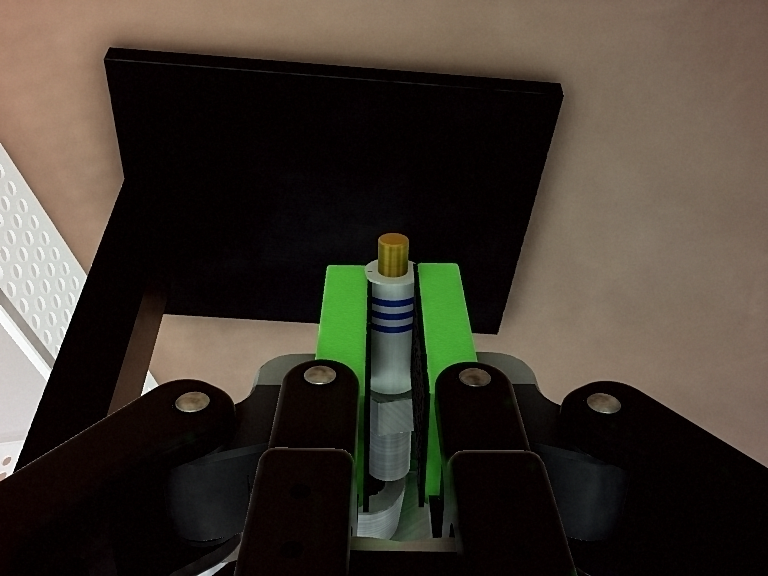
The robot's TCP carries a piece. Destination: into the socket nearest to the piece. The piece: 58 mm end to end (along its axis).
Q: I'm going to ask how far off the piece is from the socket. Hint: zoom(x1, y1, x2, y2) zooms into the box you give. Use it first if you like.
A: zoom(300, 340, 500, 540)
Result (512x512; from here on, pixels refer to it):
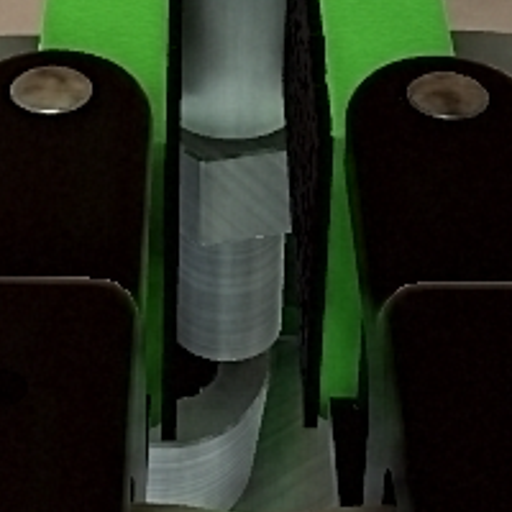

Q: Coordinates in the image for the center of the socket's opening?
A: [163, 348]

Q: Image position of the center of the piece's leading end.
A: [225, 326]

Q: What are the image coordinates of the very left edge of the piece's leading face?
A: [169, 322]

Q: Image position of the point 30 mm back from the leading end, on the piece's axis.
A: [232, 46]

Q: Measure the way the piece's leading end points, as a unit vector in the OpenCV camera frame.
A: [-0.02, 0.88, 0.48]

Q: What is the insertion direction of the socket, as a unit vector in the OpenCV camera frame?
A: [-0.09, 0.72, 0.69]

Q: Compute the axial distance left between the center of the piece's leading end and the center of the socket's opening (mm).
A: 4.4 mm

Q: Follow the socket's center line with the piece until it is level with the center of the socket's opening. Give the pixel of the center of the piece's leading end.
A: [221, 353]

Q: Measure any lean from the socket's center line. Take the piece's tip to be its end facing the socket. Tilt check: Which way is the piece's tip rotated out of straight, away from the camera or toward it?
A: The tip is rotated 14° toward the camera.

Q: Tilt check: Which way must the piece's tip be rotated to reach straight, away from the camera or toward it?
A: The tip must be rotated 14° away from the camera.

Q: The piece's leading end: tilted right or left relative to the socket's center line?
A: right

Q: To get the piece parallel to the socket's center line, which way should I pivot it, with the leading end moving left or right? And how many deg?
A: left, 5°

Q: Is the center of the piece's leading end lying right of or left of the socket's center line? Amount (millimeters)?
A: right, 5.3 mm

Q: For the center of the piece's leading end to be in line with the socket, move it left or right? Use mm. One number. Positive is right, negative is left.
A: -5.3
